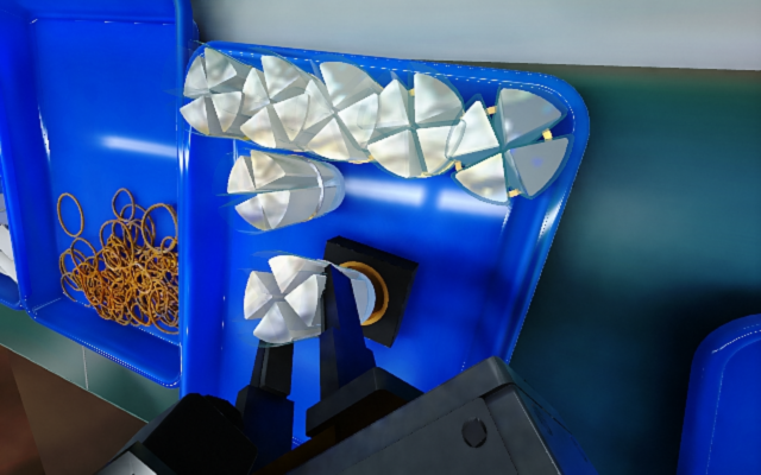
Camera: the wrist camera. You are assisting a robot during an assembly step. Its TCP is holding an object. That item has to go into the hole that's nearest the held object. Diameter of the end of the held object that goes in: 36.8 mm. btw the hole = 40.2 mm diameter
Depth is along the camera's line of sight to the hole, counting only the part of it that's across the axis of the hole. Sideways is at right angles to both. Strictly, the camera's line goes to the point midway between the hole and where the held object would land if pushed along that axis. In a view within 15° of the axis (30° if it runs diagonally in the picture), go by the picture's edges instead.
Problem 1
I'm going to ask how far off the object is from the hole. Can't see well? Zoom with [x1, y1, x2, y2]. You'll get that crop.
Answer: [200, 210, 430, 440]
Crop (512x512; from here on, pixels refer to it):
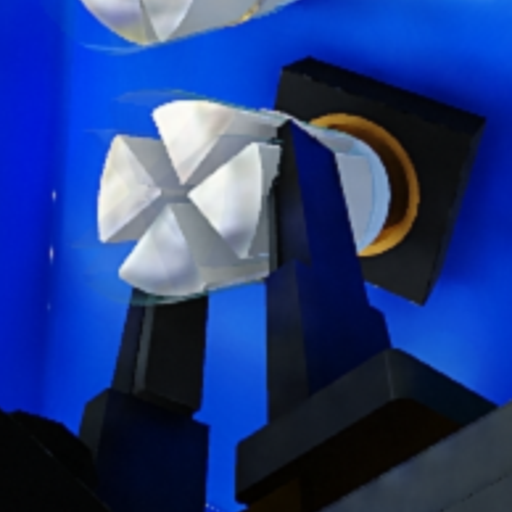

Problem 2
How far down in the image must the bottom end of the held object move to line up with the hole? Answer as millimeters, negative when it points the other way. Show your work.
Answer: Leading end at (336, 195), hole at (347, 186)
Gap along the axis ≈ 7.7 mm
Pushed straight in, it lands at (346, 186)
Its miss has a component of 0.9 px up in the image
Scale that way ≈ 3.25 px/mm
Offset = 0.9 / 3.25 = 0.3 mm
So: 0.3

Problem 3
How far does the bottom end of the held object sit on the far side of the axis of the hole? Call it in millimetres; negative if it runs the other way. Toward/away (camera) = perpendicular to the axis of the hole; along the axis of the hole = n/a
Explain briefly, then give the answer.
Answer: Leading end at (336, 195), hole at (347, 186)
Gap along the axis ≈ 7.7 mm
Pushed straight in, it lands at (346, 186)
Its miss has a component of 0.8 px farther from the camera
Scale that way ≈ 2.78 px/mm
Offset = 0.8 / 2.78 = 0.3 mm
So: 0.3

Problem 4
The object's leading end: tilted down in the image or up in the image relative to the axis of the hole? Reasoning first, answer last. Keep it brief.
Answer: Leading end at (336, 195)
50 mm back along its center line: (229, 194)
If it were straight, that would be at (245, 278)
The difference has a component of 72.8 px up in the image
At about 4.34 px/mm, that's 72.8 / 4.34 = 16.8 mm
Its back end leans asin(16.8 / 50) = 20° that way, so its leading end points down in the image
So: Down
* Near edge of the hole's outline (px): (390, 147)
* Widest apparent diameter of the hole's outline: 130 px
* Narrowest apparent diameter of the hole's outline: 111 px
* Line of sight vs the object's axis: 30°
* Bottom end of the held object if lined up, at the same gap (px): (337, 195)
